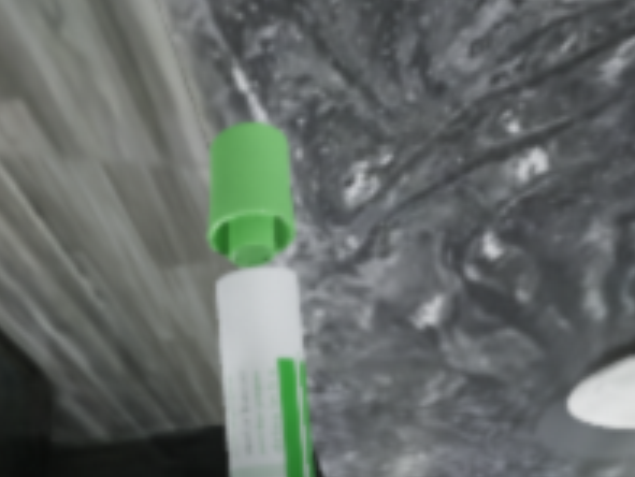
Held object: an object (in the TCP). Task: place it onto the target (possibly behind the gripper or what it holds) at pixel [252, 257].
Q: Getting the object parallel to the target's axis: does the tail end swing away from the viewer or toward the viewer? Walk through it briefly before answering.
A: If it were straight, the object would be seen about 60° from end-on
It's seen about 72° from end-on
Its tail end leans 72 - 60 = 12° away from the viewer, so its leading end points toward the viewer
=> Toward
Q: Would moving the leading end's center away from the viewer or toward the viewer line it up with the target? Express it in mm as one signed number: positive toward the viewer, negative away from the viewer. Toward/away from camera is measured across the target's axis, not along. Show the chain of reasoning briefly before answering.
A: Leading end at (256, 278), target at (252, 257)
Gap along the axis ≈ 5.0 mm
Pushed straight on, it lands at (255, 257)
Its miss has a component of 0.6 px away from the viewer
Scale that way ≈ 2.59 px/mm
Offset = 0.6 / 2.59 = 0.2 mm
=> 0.2
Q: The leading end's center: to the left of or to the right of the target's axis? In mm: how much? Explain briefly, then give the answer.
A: Leading end at (256, 278), target at (252, 257)
Gap along the axis ≈ 5.0 mm
Pushed straight on, it lands at (255, 257)
Its miss has a component of 3.2 px to the right
Scale that way ≈ 4.76 px/mm
Offset = 3.2 / 4.76 = 0.7 mm
=> Right, 0.7 mm
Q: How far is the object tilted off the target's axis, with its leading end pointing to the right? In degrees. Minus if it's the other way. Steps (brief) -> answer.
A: Leading end at (256, 278)
30 mm back along its center line: (267, 419)
If it were straight, that would be at (261, 411)
The difference has a component of 6.4 px to the right
At about 4.94 px/mm, that's 6.4 / 4.94 = 1.3 mm
Its tail end leans asin(1.3 / 30) = 2° that way, so its leading end points to the left
=> -2
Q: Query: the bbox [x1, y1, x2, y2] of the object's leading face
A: [216, 264, 296, 291]
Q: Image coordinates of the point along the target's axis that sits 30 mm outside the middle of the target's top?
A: (256, 388)
